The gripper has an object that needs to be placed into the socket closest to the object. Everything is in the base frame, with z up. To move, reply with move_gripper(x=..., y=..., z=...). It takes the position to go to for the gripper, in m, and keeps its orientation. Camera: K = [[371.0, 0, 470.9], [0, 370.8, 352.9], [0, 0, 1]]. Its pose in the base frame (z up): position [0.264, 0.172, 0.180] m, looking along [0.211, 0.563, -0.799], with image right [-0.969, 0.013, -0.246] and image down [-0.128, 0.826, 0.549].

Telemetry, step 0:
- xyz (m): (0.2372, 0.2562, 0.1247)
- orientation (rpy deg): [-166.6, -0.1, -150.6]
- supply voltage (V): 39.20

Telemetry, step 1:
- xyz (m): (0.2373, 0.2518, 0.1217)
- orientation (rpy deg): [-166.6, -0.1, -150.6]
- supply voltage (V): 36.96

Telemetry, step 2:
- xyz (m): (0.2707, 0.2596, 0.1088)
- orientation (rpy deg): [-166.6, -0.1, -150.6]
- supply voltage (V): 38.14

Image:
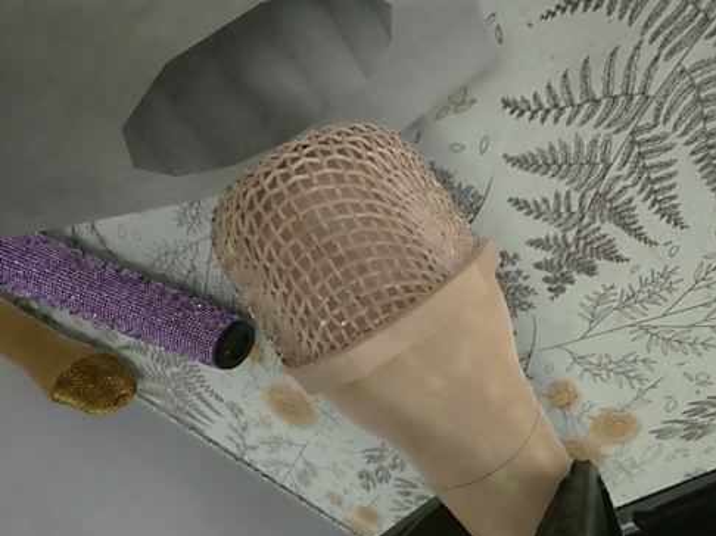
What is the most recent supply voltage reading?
38.14 V
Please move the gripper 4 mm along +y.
move_gripper(x=0.2707, y=0.2636, z=0.1088)
